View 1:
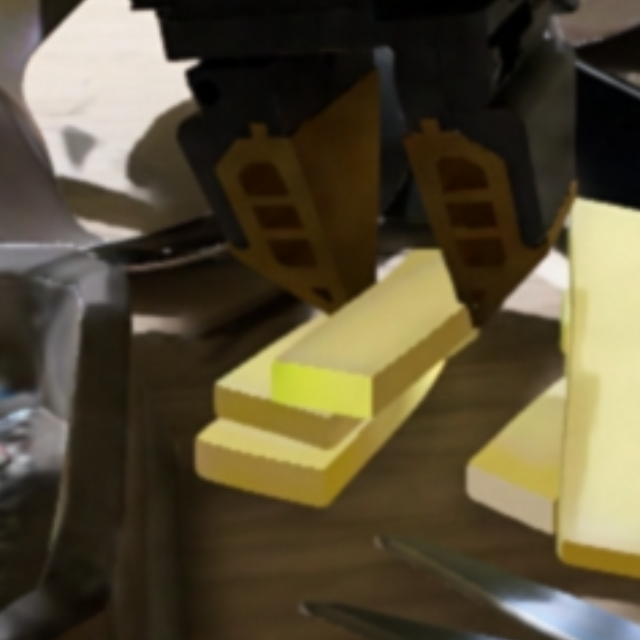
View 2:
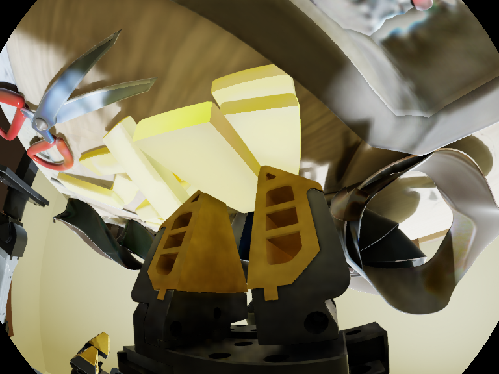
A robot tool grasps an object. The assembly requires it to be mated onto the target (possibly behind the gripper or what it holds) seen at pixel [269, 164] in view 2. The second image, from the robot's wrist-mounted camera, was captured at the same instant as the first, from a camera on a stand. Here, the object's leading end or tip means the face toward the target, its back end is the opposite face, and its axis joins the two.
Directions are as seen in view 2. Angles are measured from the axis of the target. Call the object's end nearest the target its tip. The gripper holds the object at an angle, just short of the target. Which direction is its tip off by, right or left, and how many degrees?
Left, 10 degrees

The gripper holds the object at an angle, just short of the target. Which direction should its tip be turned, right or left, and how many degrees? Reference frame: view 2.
Right, 10 degrees

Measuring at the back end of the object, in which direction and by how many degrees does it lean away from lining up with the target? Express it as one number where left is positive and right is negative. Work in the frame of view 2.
-10°

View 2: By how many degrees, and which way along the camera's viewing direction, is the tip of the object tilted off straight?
2° toward the camera

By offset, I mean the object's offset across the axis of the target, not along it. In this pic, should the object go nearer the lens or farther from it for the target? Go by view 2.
Farther

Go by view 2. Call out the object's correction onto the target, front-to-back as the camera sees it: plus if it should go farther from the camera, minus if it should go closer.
+6.2 mm

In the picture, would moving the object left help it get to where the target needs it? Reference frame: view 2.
No
